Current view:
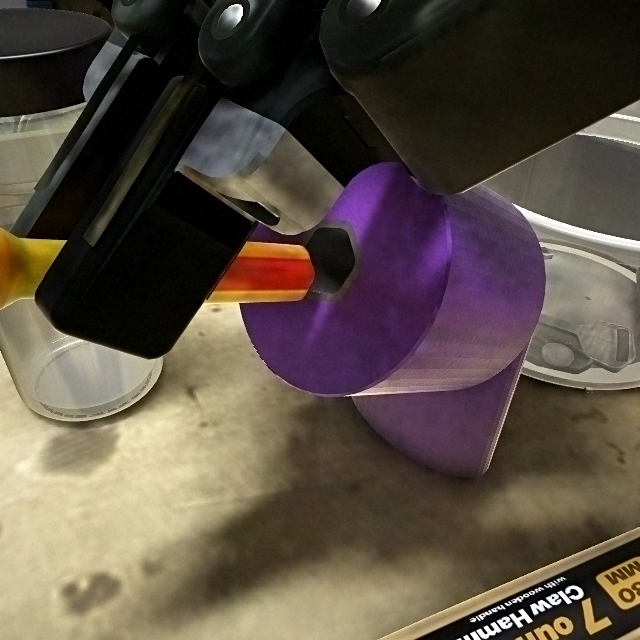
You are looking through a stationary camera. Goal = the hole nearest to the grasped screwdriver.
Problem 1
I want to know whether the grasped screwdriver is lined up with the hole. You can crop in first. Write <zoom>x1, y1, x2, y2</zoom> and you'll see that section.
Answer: <zoom>200, 180, 380, 360</zoom>
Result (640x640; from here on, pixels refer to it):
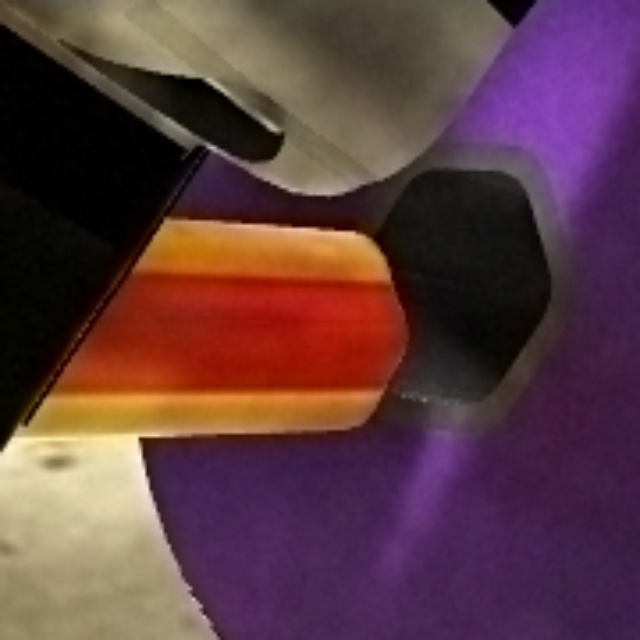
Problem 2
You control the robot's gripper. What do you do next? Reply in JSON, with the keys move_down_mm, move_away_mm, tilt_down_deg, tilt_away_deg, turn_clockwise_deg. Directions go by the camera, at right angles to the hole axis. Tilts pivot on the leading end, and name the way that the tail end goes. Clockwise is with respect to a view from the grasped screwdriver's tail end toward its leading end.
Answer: {"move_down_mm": -3.6, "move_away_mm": -4.1, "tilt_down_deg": -7, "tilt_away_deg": -1, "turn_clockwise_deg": 0}
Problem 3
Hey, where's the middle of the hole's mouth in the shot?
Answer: (449, 285)
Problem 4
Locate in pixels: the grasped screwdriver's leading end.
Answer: (342, 328)
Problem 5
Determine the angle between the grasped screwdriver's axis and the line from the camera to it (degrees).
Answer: 45.3°
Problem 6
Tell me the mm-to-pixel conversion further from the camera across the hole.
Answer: 13.4
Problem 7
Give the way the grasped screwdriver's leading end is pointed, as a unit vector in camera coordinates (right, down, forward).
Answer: [0.68, -0.05, 0.73]
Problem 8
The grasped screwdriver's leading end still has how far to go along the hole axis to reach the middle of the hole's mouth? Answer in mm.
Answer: 4 mm
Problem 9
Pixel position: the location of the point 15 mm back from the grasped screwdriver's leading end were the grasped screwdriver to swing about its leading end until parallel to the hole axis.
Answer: (145, 290)
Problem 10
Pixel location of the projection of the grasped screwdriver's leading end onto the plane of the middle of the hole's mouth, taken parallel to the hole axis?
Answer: (383, 336)
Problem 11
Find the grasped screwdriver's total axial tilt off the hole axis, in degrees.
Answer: 7.4°
